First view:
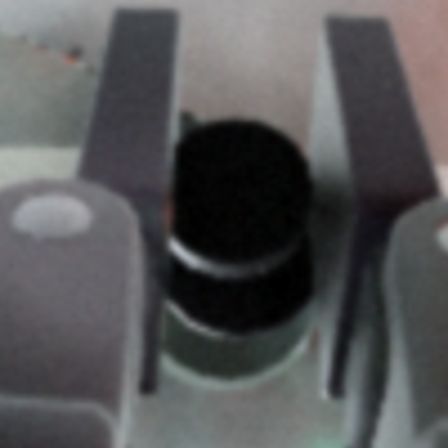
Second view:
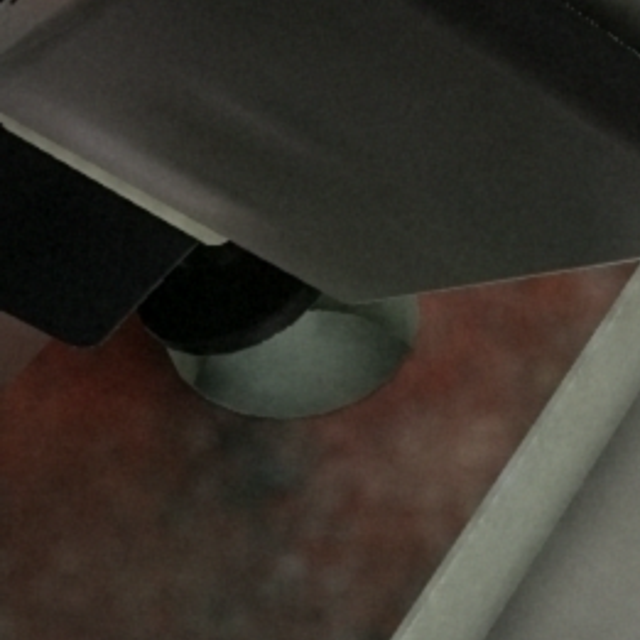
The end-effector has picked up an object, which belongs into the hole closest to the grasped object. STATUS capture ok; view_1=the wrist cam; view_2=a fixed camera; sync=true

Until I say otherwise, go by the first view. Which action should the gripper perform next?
Tilt the object's tail end 19° toward the bottom of the picture, pivoting on its leading end. Shift the object 2.0 mm left and 4.2 mm toward the bottom of the picture. Then push it straight in.
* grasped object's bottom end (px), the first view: (240, 260)
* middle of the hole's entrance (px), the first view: (224, 295)
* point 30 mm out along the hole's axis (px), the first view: (211, 302)
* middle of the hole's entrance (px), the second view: (293, 319)
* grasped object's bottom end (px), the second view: (244, 275)
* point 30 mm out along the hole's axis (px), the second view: (249, 83)
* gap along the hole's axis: 3.8 mm
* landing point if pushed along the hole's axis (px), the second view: (250, 302)
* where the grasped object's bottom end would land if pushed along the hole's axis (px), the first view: (240, 260)

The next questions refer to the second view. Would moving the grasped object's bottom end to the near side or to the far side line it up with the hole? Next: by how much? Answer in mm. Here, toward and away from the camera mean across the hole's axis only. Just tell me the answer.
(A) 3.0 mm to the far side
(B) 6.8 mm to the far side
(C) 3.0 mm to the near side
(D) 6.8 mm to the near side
C

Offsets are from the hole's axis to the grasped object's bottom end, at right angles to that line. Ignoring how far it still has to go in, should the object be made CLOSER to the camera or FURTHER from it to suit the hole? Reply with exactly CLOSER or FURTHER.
CLOSER
